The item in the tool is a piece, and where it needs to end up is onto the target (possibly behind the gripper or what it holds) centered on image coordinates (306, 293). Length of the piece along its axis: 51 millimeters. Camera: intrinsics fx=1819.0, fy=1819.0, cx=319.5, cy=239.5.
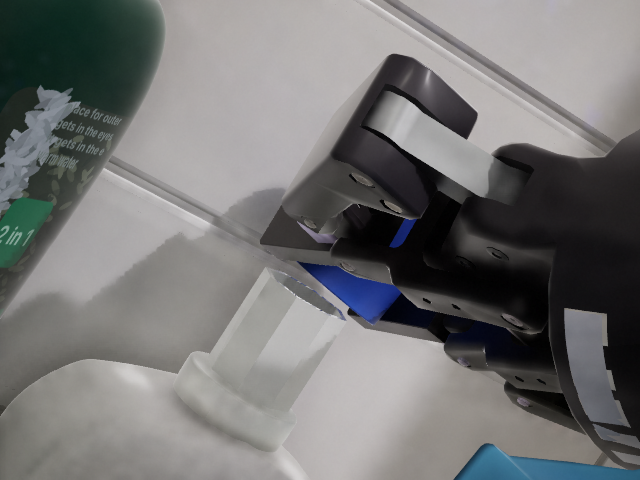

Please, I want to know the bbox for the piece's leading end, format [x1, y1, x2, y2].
[285, 250, 373, 326]
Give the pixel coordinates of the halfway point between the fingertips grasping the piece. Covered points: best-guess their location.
(331,253)
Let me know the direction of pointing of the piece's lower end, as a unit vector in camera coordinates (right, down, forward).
[-0.65, 0.76, 0.02]
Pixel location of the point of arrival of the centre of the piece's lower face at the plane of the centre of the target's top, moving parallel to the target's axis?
(322,298)
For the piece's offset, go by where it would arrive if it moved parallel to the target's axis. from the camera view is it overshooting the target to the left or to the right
to the right
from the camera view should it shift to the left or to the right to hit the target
to the left
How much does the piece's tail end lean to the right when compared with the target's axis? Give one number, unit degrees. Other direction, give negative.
7
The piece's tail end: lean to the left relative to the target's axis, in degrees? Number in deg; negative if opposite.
-7
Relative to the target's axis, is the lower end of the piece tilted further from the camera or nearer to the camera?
nearer
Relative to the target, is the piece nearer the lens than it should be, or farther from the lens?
Farther
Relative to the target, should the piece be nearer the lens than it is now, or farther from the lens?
Nearer
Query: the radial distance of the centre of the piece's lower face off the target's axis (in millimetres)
8.9
